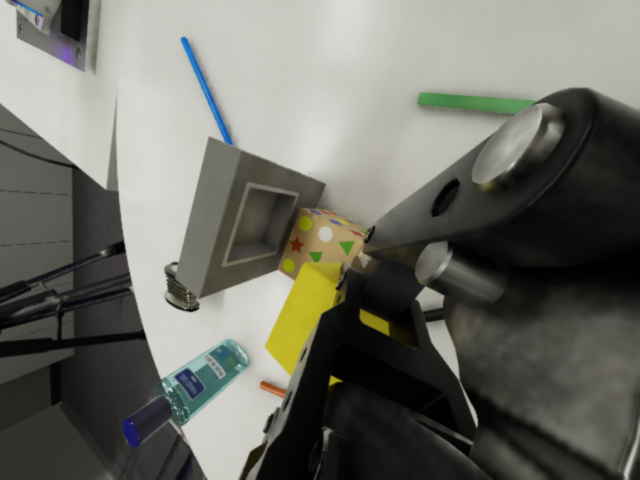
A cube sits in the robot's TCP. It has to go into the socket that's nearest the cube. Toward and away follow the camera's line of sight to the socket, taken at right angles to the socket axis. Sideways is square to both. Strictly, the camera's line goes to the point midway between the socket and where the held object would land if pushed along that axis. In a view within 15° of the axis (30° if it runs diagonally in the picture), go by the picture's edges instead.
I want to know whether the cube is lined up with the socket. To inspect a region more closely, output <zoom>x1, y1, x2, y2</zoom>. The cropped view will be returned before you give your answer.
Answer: <zoom>70, 120, 340, 390</zoom>
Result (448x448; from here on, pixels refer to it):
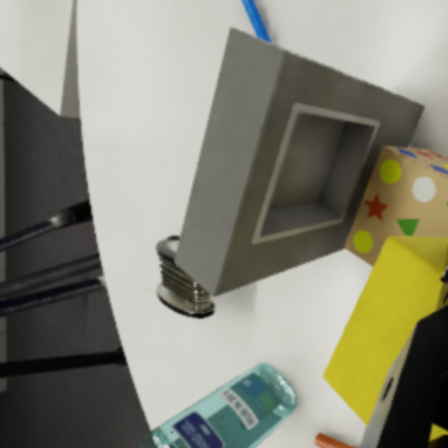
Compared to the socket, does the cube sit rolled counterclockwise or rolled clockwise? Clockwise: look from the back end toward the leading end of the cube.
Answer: clockwise
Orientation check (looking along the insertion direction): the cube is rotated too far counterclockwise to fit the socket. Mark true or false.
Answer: False
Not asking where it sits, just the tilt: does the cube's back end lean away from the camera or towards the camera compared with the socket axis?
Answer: towards
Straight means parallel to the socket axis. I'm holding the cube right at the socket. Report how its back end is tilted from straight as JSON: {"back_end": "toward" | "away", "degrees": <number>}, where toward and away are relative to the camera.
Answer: {"back_end": "toward", "degrees": 9.5}
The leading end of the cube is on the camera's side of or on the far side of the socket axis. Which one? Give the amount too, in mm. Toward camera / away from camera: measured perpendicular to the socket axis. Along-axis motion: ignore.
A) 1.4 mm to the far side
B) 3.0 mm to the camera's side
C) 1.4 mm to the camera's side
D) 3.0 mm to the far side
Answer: B
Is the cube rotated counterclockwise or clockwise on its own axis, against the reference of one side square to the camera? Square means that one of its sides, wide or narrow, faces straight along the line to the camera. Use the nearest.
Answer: counterclockwise
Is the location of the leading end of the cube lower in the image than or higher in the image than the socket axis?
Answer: lower
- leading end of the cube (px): (398, 296)
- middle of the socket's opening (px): (323, 175)
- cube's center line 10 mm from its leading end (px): (419, 313)
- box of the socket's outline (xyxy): [258, 111, 375, 237]
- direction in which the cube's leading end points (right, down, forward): [-0.76, -0.43, 0.49]
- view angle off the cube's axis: 67.1 degrees
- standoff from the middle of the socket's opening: 56.1 mm
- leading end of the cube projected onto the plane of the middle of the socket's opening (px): (287, 221)
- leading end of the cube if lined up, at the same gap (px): (434, 240)
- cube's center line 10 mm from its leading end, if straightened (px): (421, 312)
